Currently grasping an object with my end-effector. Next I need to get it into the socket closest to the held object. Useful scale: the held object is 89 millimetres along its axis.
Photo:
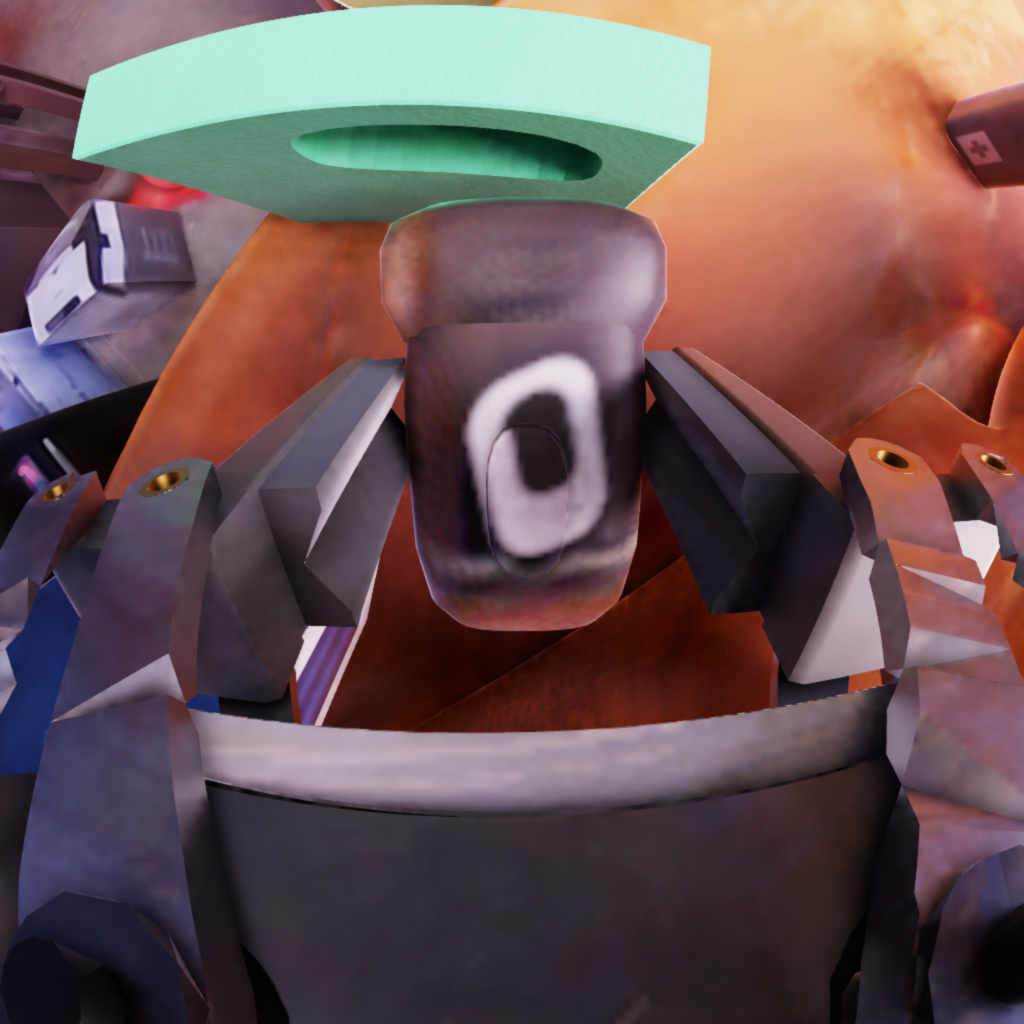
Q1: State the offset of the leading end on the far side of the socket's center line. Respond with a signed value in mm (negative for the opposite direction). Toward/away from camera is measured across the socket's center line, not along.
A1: +3.3
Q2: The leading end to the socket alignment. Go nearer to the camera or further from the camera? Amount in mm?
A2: nearer, 3.3 mm
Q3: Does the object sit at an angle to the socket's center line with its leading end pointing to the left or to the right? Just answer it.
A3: left
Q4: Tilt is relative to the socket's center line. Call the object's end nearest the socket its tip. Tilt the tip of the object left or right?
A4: Right
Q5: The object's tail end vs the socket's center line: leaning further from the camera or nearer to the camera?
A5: nearer
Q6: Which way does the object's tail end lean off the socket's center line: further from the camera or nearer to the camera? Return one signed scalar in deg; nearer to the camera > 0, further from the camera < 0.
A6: +2
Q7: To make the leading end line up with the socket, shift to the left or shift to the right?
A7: left
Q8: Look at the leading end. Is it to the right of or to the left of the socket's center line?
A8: right
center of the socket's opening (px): (444, 152)
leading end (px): (522, 208)
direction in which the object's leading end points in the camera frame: [-0.02, -0.93, -0.37]
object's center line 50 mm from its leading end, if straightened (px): (492, 450)
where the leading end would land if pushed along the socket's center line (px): (528, 166)
